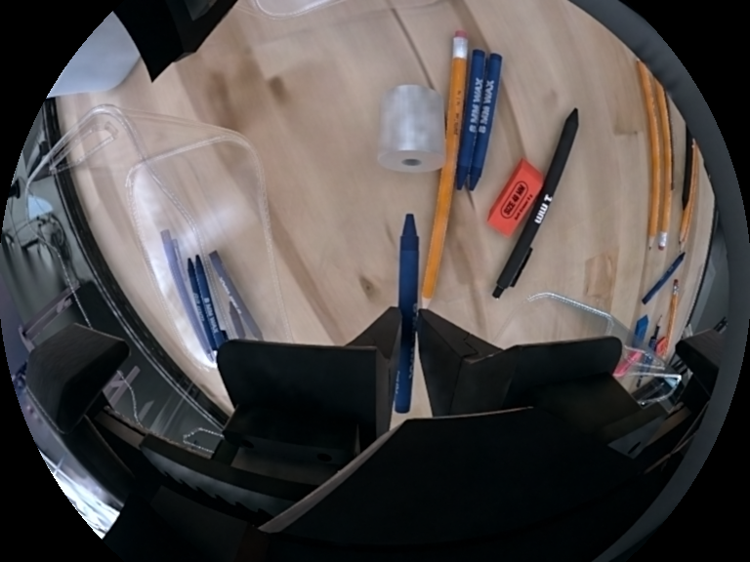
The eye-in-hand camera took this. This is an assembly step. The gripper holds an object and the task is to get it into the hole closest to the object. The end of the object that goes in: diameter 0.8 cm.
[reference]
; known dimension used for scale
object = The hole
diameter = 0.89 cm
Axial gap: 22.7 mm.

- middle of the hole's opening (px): [411, 162]
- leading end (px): [409, 213]
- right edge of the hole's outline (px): [422, 162]
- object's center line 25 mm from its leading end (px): [408, 275]
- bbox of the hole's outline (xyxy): [401, 158, 422, 165]
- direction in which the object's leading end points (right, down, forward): [0.01, -0.99, -0.12]
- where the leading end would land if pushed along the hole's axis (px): [410, 160]
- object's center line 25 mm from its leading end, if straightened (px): [407, 275]
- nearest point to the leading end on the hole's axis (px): [411, 214]
